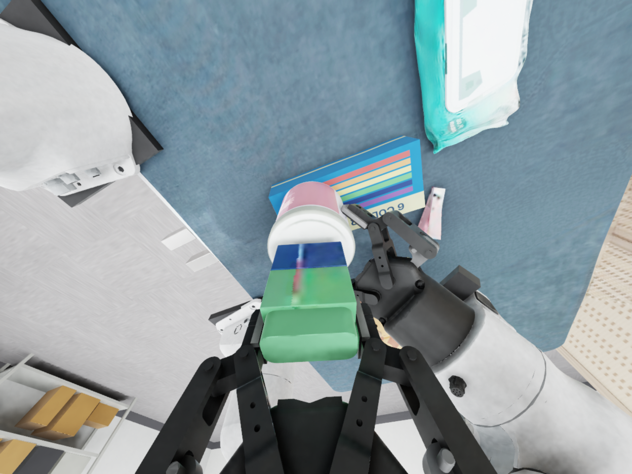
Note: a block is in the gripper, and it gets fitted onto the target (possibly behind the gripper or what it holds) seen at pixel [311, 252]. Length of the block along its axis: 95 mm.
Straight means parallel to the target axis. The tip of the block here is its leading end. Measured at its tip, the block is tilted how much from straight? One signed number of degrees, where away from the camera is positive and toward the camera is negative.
+3°

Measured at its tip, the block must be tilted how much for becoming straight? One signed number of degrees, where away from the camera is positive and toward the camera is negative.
-3°

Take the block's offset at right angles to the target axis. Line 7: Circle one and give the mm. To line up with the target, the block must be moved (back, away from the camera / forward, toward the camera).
Forward, toward the camera, 9.1 mm
